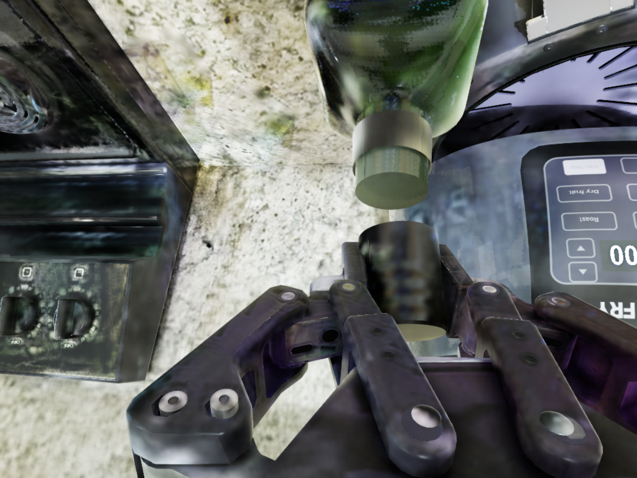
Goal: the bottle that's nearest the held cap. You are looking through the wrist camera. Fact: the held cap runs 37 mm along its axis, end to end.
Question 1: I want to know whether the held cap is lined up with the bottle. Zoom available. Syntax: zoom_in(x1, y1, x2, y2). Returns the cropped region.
zoom_in(260, 120, 490, 350)
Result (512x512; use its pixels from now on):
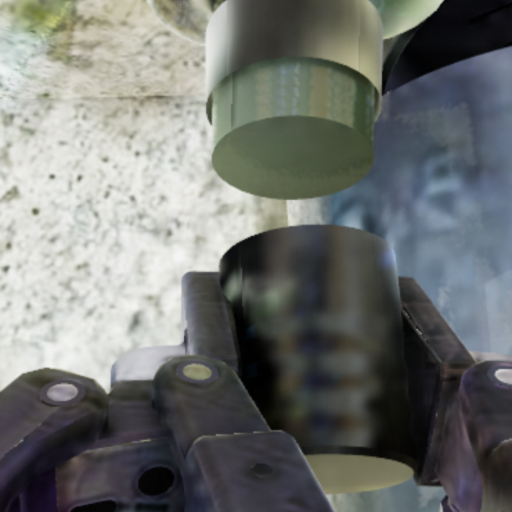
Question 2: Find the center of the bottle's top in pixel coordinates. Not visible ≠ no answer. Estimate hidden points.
(291, 161)
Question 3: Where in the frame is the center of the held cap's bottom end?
(305, 265)
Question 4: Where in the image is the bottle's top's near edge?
(291, 115)
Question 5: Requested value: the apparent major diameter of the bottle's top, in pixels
164 px
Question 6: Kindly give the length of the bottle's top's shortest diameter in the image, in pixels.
85 px
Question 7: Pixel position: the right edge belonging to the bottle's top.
(374, 160)
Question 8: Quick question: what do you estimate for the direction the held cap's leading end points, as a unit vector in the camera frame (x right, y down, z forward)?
[0.02, -0.90, 0.43]
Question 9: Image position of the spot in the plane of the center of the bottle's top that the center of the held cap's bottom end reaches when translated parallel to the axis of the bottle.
(305, 197)
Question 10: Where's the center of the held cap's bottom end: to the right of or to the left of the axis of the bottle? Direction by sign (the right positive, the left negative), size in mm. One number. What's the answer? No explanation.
+2.5
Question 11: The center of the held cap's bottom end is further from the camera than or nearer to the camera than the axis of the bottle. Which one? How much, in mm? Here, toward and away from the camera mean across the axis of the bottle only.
Further, 12.9 mm
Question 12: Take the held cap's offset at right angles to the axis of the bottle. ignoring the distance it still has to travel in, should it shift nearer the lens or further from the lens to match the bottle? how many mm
nearer the lens, 12.9 mm
